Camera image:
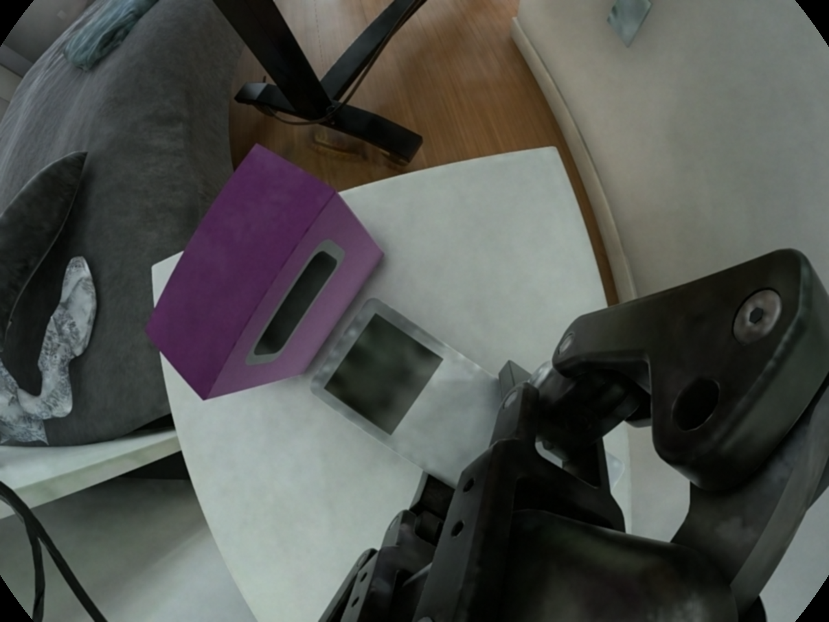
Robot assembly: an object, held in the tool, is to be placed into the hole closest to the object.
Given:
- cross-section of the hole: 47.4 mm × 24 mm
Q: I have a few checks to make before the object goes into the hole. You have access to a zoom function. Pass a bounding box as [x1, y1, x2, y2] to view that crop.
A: [240, 150, 660, 570]
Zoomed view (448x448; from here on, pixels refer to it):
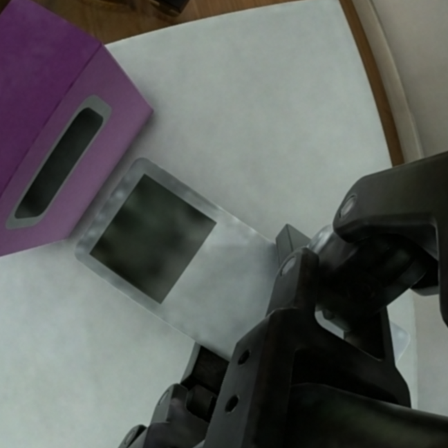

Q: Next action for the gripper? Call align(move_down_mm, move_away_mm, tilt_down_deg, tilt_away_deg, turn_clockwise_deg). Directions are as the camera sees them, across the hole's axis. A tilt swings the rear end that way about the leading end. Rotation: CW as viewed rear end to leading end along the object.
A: align(-0.4, 0.3, 2, -1, -7)

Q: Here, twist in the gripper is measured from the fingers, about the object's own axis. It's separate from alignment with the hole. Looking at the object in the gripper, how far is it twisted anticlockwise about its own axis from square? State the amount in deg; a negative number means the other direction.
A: -20

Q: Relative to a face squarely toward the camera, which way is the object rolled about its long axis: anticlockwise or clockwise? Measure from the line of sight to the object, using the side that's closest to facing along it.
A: Anticlockwise

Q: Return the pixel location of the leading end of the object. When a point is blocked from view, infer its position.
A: [107, 204]

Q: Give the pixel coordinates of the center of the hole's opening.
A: [59, 166]

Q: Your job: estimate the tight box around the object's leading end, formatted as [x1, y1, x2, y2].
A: [68, 153, 142, 252]

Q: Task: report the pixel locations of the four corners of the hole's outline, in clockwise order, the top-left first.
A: [84, 104], [106, 118], [41, 216], [10, 219]

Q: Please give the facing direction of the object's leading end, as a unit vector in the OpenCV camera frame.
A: [-0.83, -0.56, 0.09]

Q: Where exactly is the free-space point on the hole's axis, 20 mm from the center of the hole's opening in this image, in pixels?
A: [101, 198]

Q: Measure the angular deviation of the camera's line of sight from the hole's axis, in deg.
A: 67

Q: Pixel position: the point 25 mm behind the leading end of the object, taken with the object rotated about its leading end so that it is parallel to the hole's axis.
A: [165, 248]

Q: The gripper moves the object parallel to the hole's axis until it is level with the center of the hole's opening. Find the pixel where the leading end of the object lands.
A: [58, 166]
